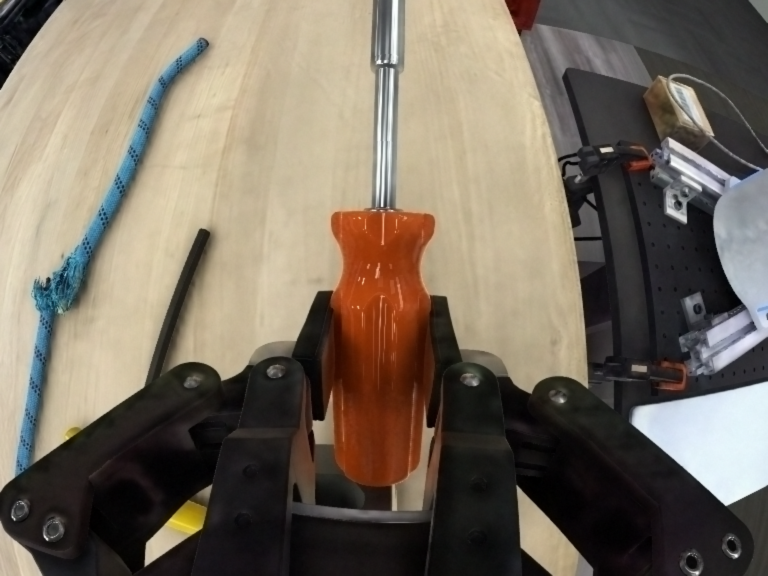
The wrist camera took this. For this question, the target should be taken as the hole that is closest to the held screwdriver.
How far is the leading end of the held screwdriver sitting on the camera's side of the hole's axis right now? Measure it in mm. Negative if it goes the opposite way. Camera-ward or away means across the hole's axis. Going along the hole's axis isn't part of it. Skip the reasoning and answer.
-7.5

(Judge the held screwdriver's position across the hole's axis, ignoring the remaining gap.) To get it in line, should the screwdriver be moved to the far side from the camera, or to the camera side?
To the camera side, 7.5 mm.

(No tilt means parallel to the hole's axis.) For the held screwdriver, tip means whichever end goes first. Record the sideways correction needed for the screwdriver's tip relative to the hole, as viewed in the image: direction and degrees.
Right, 4°

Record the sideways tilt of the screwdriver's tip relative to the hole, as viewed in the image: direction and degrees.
Left, 4°

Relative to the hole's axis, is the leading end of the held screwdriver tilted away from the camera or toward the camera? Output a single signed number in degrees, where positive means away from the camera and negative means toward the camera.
2

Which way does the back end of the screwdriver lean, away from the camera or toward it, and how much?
Toward the camera, 2 degrees.
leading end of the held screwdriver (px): [377, 465]
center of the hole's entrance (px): [320, 498]
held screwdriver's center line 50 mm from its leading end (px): [380, 332]
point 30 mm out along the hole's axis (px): [307, 426]
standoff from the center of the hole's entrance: 6.6 mm
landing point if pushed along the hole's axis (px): [378, 479]
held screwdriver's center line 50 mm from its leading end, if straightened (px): [367, 331]
